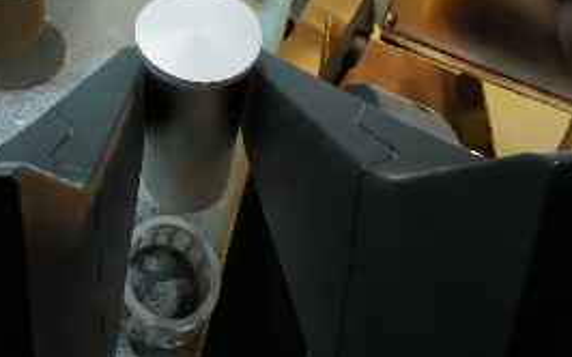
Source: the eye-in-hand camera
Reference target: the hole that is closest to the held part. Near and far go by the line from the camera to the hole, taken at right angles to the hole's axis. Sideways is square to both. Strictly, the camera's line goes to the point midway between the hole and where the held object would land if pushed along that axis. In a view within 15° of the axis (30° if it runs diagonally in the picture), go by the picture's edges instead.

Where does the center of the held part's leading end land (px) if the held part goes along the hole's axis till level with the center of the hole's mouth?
[166, 216]
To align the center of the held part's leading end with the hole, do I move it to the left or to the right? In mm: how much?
right, 5.8 mm
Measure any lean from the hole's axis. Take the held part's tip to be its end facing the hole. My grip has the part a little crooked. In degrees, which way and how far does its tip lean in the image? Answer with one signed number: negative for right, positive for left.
-9°
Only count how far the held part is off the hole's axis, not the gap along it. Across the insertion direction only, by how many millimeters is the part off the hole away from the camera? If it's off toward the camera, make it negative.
+10.5 mm
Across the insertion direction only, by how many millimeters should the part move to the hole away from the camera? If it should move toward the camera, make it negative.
-10.5 mm
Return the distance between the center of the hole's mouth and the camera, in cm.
14.1 cm
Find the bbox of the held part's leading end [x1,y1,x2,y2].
[142, 131, 229, 214]
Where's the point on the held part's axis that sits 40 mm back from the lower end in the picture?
[196, 51]
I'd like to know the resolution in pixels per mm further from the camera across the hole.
4.4
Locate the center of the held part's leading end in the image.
[185, 170]
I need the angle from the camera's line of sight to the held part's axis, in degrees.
29°
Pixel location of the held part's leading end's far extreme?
[201, 135]
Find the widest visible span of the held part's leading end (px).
88 px
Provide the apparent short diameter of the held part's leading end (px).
82 px
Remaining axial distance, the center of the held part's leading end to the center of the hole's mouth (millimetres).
22.6 mm
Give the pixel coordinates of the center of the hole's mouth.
[169, 268]
